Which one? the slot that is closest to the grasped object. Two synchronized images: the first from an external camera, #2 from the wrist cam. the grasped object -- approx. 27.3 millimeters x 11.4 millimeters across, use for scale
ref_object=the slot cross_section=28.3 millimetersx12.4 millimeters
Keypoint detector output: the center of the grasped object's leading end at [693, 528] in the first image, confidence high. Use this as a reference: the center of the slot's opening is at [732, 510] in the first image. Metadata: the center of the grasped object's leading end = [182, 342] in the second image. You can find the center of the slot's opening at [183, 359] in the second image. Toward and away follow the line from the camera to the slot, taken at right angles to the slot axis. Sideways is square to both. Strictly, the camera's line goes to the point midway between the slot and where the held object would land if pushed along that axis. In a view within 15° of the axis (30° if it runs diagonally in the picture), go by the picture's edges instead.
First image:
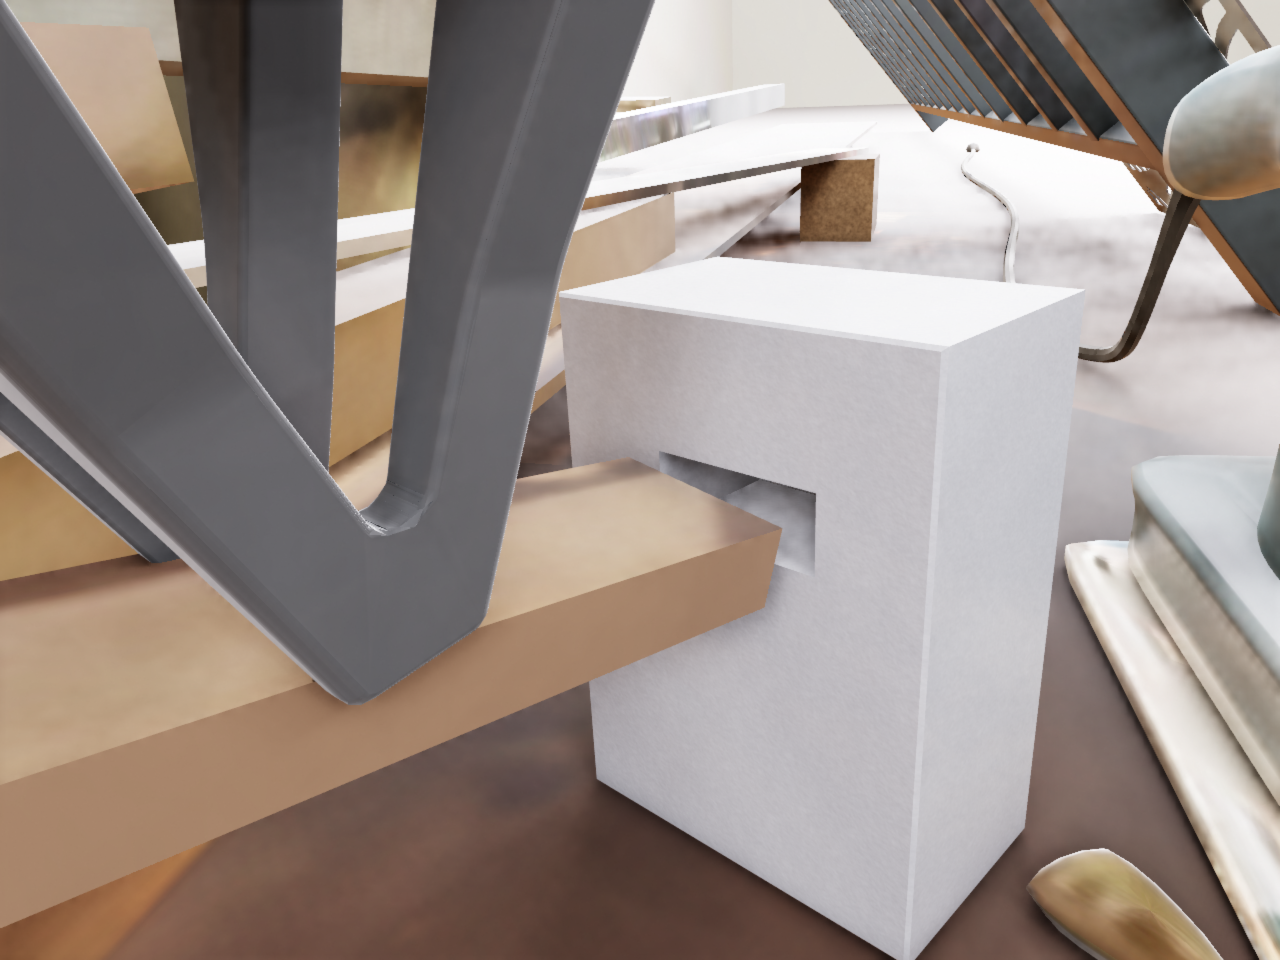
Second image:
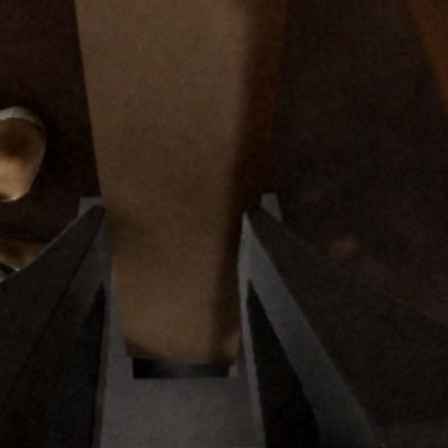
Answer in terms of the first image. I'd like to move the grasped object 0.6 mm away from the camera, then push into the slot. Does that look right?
No. Swing the grasped object's tail end 6.5° down in the image and 6.1° away from the camera, pivoting on its leading end. Twist it 8.1° counterclockwise, as seen from its tail end. Then make that move, and push it straight in.
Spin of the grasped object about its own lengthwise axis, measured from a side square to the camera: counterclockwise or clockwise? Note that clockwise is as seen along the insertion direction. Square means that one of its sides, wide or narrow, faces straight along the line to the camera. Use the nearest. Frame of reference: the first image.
Clockwise
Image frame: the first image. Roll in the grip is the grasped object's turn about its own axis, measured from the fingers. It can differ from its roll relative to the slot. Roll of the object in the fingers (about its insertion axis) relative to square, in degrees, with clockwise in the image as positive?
6.9°
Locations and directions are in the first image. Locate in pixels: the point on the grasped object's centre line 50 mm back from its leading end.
[378, 621]
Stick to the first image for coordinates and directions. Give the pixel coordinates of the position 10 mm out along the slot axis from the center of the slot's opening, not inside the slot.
[686, 533]
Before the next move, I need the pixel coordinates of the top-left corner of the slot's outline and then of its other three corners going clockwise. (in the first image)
[658, 450], [816, 493], [814, 577], [662, 525]
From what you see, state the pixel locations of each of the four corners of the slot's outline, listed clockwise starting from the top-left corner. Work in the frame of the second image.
[130, 341], [233, 338], [238, 376], [130, 379]
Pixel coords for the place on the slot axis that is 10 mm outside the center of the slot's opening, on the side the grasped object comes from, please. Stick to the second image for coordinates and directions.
[184, 338]
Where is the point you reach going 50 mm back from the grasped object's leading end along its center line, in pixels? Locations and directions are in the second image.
[183, 234]
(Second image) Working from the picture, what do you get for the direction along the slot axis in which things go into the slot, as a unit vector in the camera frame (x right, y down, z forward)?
[-0.01, 0.83, 0.56]
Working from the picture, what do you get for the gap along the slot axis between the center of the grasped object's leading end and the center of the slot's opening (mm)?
9.0 mm
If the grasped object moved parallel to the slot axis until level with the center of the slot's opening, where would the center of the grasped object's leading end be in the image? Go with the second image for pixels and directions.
[182, 360]
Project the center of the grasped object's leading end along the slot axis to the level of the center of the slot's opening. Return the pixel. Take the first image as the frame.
[734, 508]
